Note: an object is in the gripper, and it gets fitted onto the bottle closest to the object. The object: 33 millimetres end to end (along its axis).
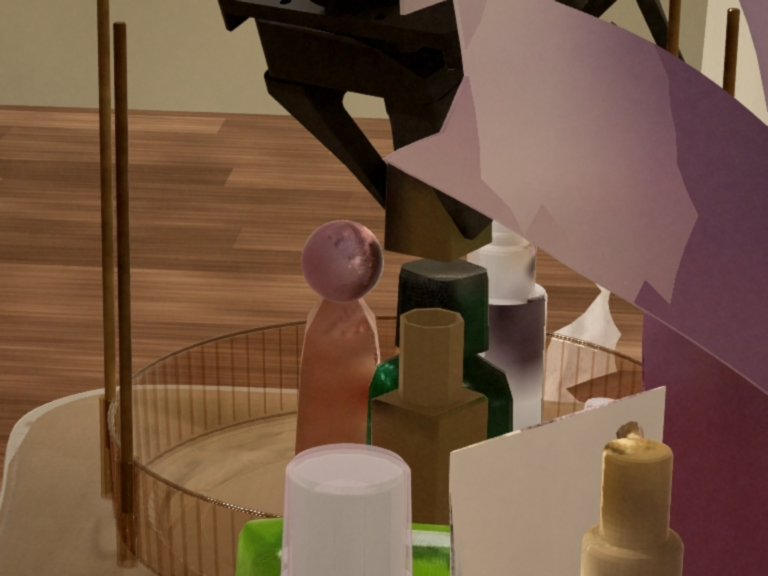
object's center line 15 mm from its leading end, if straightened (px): (439, 204)
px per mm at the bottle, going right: 2.8
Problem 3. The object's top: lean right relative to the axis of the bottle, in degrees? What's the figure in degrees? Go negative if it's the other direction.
-0.6
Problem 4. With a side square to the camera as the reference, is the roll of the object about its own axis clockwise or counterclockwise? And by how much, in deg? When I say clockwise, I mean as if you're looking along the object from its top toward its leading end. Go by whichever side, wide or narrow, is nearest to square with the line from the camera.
clockwise, 31.5°
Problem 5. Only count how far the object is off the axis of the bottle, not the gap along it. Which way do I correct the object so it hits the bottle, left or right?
left
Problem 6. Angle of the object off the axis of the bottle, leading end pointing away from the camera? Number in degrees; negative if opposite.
+0.6
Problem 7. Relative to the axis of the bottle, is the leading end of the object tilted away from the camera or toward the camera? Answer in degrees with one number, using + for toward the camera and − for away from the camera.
-0.6
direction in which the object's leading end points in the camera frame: [-0.01, 0.95, 0.32]
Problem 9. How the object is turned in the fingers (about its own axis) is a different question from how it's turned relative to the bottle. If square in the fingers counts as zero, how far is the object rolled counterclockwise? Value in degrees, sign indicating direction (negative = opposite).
+5.7
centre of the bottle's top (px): (432, 318)
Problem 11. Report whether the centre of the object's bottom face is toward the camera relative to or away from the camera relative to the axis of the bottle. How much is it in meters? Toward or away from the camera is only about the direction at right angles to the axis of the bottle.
toward, 0.0068 m
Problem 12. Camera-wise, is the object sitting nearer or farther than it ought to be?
nearer
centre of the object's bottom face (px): (438, 245)
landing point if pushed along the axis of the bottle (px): (436, 324)
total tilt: 0.8°
